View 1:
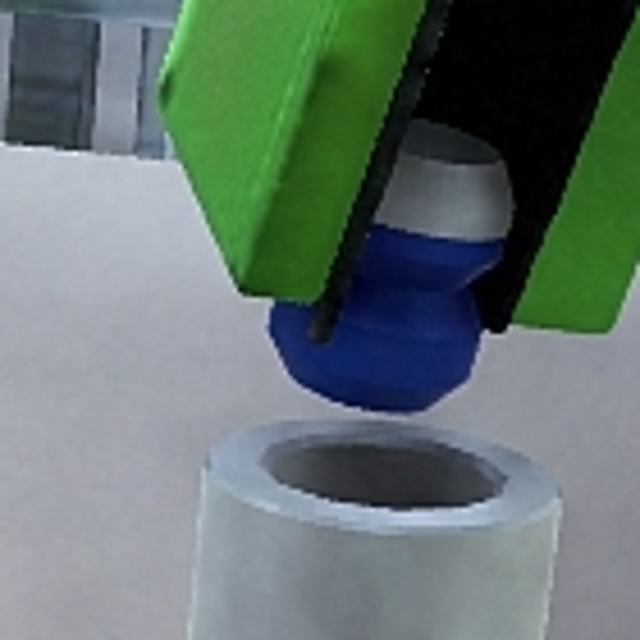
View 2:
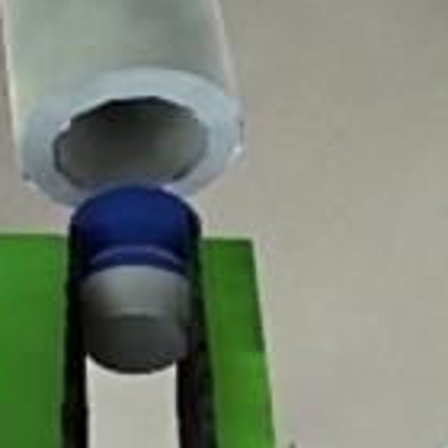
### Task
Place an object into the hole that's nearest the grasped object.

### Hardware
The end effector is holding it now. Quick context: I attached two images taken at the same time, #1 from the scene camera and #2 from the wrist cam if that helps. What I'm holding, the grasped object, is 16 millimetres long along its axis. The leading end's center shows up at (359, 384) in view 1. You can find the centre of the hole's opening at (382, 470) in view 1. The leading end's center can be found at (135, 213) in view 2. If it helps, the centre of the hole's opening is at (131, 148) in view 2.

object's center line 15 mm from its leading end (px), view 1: (421, 154)
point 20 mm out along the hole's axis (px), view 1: (417, 148)
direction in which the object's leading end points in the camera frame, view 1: [-0.20, 0.88, 0.42]
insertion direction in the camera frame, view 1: [-0.06, 0.93, 0.37]
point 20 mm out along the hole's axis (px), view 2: (158, 324)
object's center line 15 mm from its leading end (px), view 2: (135, 336)
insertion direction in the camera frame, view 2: [-0.14, -0.84, 0.53]
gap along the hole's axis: 4.0 mm
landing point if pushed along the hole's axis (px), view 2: (130, 181)
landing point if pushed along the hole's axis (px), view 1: (353, 444)

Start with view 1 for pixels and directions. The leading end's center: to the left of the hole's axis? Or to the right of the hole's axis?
left

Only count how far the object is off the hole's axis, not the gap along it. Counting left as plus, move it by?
-2.0 mm

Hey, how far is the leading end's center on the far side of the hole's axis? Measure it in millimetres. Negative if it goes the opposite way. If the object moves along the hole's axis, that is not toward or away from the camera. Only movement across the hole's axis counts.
+4.8

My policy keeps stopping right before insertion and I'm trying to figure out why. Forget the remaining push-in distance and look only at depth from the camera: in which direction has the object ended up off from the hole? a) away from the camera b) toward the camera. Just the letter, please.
a

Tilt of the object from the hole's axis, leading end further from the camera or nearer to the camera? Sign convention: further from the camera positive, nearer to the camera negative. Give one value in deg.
+2.5

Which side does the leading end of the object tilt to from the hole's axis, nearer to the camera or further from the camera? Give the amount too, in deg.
further, 2.5°

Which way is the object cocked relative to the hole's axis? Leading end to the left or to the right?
left

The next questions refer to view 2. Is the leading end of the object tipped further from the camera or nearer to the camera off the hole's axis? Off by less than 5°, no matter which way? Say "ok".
further
